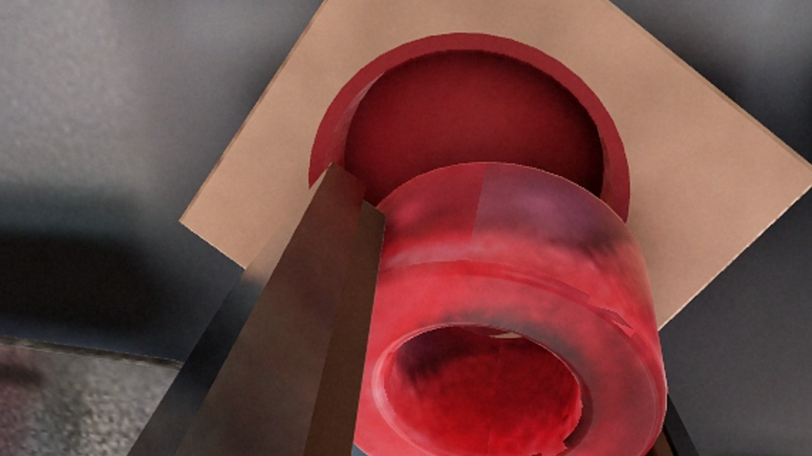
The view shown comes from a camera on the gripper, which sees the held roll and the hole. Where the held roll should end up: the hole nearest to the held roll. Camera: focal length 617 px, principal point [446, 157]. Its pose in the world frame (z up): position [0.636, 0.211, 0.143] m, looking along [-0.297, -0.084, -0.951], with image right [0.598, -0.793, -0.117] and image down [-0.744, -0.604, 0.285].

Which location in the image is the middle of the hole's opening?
[464, 195]

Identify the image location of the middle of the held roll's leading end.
[496, 281]

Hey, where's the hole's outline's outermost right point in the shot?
[610, 219]

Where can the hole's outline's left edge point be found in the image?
[323, 172]

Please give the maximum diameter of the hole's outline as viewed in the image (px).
291

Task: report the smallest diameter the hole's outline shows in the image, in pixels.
271

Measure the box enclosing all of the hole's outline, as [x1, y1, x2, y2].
[323, 49, 612, 323]

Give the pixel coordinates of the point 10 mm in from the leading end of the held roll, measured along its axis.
[486, 354]

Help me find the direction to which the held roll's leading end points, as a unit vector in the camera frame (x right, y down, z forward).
[0.16, -0.51, 0.84]

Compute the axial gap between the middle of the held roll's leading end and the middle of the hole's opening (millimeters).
8.1

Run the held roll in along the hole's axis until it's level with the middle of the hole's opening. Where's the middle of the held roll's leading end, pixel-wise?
[499, 249]

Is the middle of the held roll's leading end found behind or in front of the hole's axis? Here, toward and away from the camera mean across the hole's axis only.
Behind

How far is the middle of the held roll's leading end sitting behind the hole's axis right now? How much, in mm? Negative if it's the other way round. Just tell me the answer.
6.0

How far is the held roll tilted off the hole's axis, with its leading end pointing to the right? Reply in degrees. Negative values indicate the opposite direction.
1

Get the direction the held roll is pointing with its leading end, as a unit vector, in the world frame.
[0.23, 0.11, -0.97]

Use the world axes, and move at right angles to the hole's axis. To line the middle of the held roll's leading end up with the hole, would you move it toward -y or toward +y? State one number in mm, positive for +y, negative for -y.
7.4

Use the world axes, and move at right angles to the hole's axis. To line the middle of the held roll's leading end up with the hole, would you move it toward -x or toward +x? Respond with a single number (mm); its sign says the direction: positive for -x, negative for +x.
-2.7

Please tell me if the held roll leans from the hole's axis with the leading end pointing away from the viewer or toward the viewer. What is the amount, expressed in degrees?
15° toward

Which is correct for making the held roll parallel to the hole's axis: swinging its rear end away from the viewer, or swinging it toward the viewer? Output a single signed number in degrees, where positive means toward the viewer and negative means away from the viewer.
15
